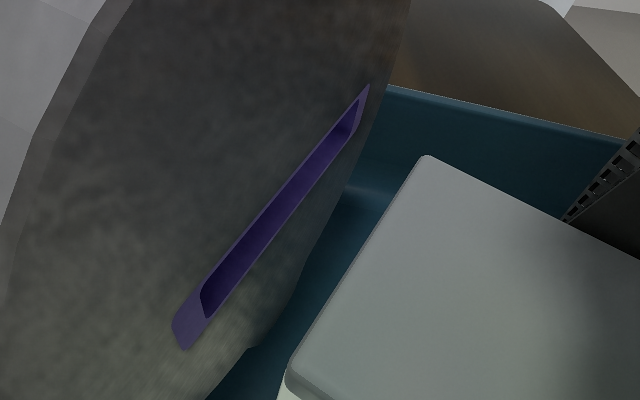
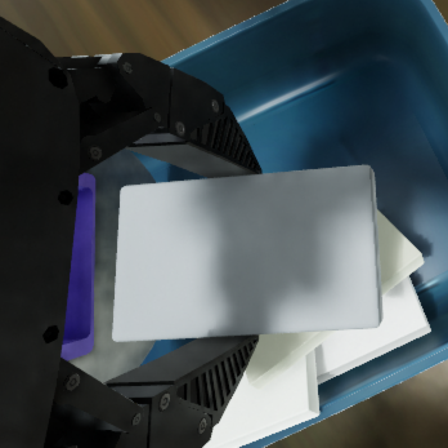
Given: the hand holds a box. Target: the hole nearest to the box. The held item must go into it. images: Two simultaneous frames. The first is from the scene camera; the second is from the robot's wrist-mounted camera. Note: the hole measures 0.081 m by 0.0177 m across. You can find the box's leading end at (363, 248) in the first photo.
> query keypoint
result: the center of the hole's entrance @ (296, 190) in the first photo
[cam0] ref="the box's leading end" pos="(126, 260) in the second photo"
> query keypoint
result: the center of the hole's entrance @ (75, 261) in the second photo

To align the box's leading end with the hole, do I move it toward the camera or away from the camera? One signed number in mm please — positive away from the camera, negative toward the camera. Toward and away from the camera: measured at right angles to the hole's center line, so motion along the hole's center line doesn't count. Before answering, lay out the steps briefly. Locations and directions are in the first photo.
The first photo: leading end at (363, 248), hole at (296, 190)
The second photo: leading end at (126, 260), hole at (75, 261)
Let g be the gap along the axis, d the offset away from the first photo's camera, and s the offset downward in the first photo
s ≈ 5.5 mm
In the first photo it looks 23.8 mm out along the axis: 0.96 g + 0.26 d - 0.01 s = 23.8
In the second photo it looks 3.4 mm across the axis (down is positive): -0.52 d + 0.85 s = 3.4
Solving: g = 24.2 mm, d = 2.5 mm
Answer: -2.5

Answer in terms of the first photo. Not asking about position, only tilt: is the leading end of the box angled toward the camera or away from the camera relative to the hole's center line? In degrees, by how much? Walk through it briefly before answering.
If it were straight, the box would be seen about 88° from end-on
It's seen about 86° from end-on
Its rear end leans 88 - 86 = 2° toward the camera, so its leading end points away from the camera
Answer: Away, 2°

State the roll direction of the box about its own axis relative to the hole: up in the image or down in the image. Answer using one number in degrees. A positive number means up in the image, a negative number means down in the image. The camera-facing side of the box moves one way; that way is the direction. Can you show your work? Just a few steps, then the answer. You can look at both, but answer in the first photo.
Across its leading end, its midline runs from (281, 375) to (415, 166)
Matched to the hole, that would run from (281, 375) to (415, 166)
So it's rolled about 0°
Answer: 0
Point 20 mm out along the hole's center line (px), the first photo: (358, 223)
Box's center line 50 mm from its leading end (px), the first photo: (540, 351)
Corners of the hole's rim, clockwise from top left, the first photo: (360, 95), (350, 135), (206, 322), (197, 290)
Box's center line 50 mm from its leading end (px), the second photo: (216, 254)
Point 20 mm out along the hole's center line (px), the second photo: (111, 256)
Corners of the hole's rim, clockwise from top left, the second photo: (60, 183), (92, 188), (90, 337), (56, 346)
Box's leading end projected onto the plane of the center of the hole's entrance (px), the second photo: (85, 266)
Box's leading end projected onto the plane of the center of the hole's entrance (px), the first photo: (289, 208)
